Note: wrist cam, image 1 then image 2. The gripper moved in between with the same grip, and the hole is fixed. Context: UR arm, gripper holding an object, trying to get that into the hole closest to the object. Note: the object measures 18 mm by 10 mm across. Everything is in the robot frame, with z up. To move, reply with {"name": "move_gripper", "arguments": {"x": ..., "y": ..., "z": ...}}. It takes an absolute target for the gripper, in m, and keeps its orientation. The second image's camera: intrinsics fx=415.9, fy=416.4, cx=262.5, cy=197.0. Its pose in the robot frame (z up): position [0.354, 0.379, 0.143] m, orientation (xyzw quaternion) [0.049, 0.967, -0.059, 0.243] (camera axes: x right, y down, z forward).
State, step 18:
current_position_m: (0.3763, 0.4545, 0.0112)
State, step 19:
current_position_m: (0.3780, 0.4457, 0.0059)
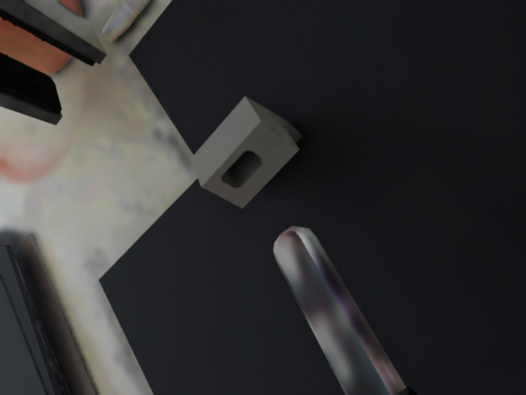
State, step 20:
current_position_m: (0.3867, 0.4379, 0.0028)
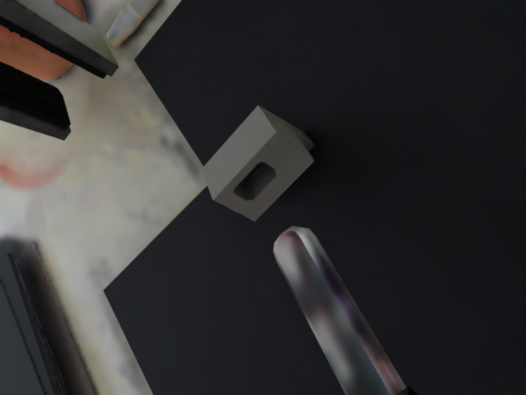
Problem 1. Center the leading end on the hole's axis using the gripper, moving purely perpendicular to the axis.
{"name": "move_gripper", "arguments": {"x": 0.3882, "y": 0.4379, "z": 0.0048}}

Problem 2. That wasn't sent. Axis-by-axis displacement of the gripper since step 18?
(0.0104, -0.0166, -0.0084)

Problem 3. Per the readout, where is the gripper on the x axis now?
0.3867
